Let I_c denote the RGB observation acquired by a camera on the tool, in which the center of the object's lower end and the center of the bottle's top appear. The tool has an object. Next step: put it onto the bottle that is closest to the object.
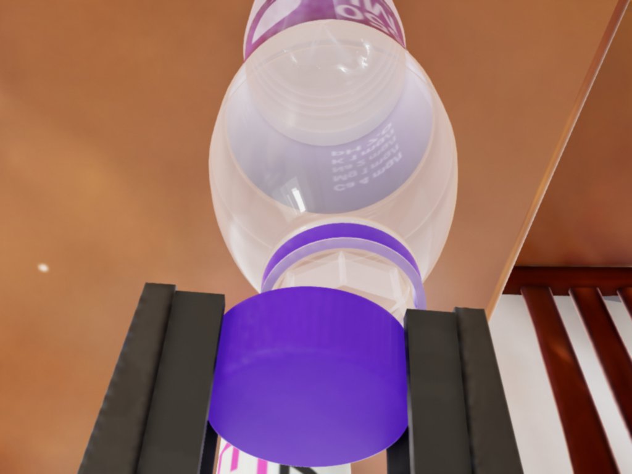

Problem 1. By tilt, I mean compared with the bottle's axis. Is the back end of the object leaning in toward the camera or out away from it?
away

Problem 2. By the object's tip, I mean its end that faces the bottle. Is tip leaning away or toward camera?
toward

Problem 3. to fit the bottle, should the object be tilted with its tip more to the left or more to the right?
left

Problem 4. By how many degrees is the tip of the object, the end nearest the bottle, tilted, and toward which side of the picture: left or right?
2.7° to the right

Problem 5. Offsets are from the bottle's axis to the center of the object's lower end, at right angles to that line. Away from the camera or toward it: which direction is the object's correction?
Away from the camera.

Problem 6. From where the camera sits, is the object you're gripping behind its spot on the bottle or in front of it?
In front

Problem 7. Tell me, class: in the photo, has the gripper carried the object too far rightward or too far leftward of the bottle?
It has carried it too far leftward.

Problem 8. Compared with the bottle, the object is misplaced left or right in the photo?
Left
